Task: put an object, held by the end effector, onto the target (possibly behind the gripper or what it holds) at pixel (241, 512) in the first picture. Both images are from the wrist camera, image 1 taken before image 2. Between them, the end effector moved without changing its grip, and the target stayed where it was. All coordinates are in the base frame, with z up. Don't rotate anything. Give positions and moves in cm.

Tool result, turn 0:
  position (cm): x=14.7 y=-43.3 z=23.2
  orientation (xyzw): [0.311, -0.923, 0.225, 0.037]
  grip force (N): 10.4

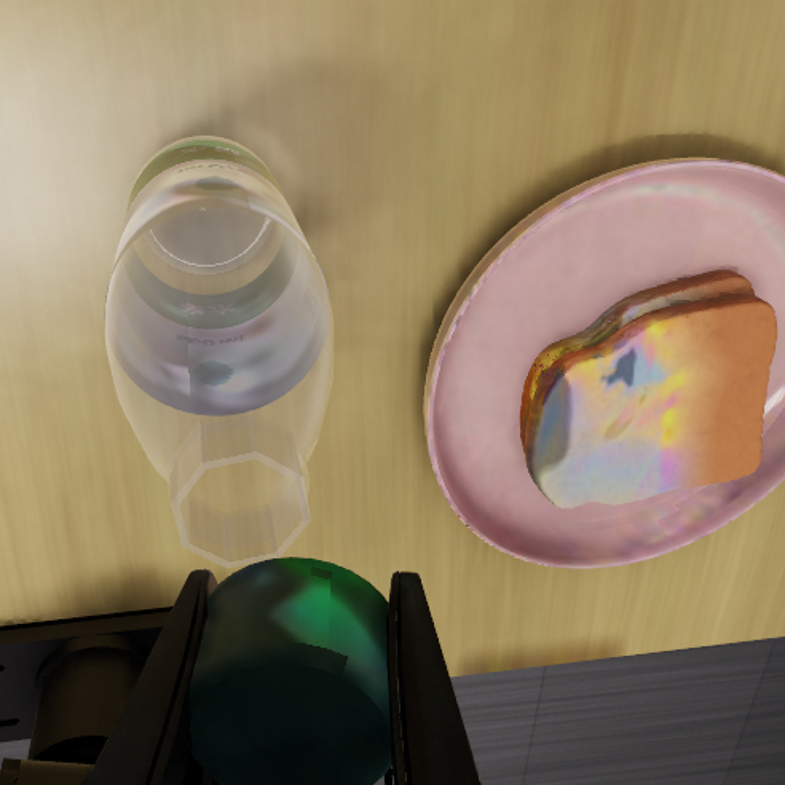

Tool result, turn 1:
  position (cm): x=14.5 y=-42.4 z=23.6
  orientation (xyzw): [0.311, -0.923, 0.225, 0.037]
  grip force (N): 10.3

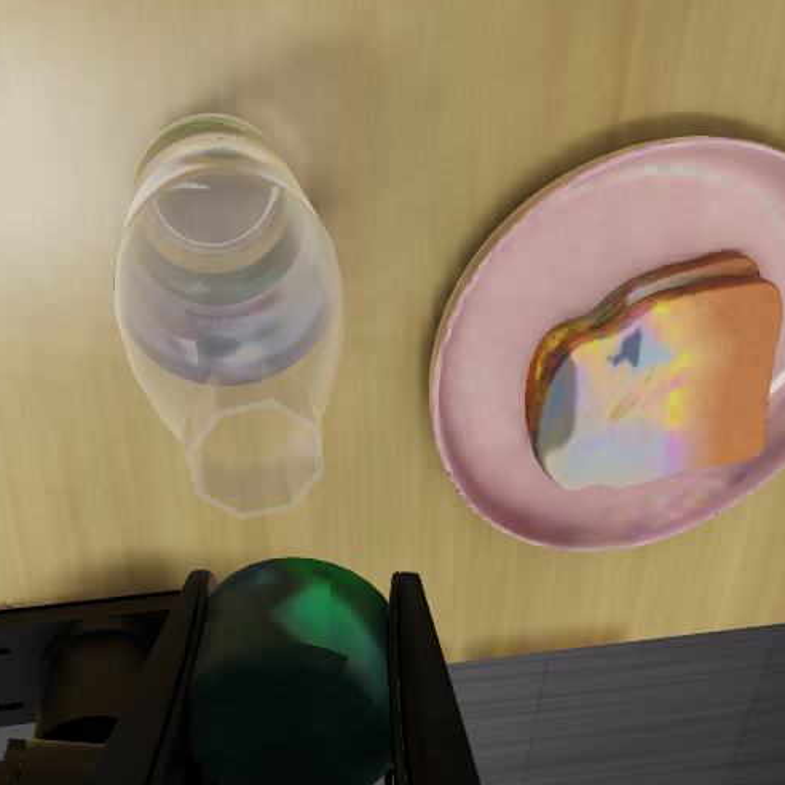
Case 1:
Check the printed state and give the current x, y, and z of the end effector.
x=14.5 y=-42.4 z=23.6
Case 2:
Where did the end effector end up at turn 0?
x=14.7 y=-43.3 z=23.2
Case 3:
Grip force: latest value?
10.3 N
